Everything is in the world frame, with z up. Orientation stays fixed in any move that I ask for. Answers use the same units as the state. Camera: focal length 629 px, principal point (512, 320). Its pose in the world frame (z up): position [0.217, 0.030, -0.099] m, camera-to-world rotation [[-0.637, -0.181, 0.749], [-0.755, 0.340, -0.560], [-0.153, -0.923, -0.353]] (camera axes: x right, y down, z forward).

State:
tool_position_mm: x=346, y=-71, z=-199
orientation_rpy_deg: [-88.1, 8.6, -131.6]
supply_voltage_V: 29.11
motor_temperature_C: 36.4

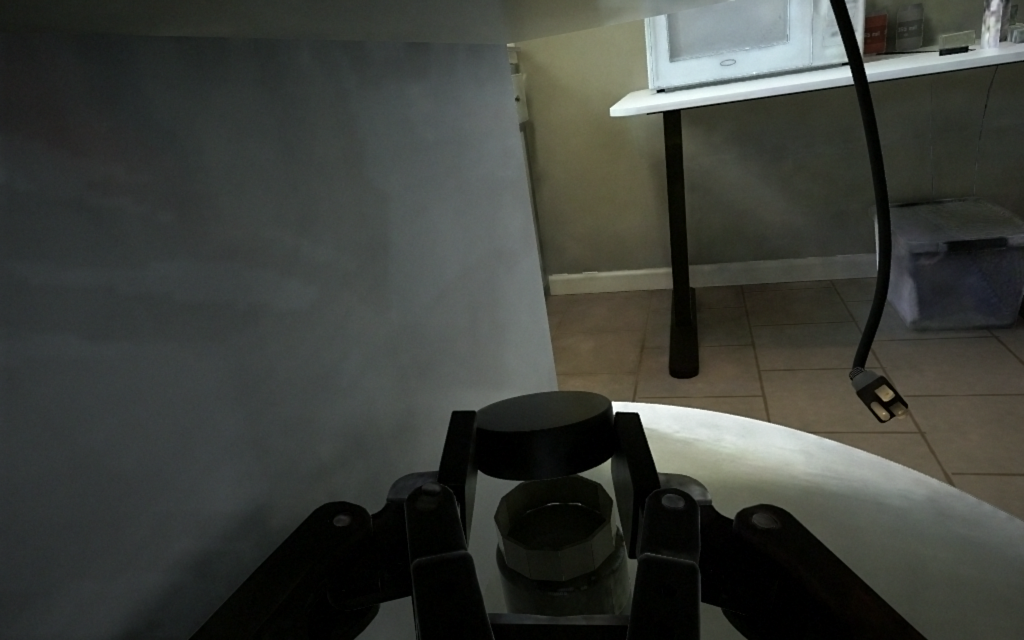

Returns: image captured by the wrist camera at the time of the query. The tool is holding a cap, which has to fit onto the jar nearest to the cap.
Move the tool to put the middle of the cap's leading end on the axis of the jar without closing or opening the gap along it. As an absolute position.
x=346, y=-71, z=-199

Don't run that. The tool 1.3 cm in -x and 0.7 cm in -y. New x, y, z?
x=333, y=-78, z=-199
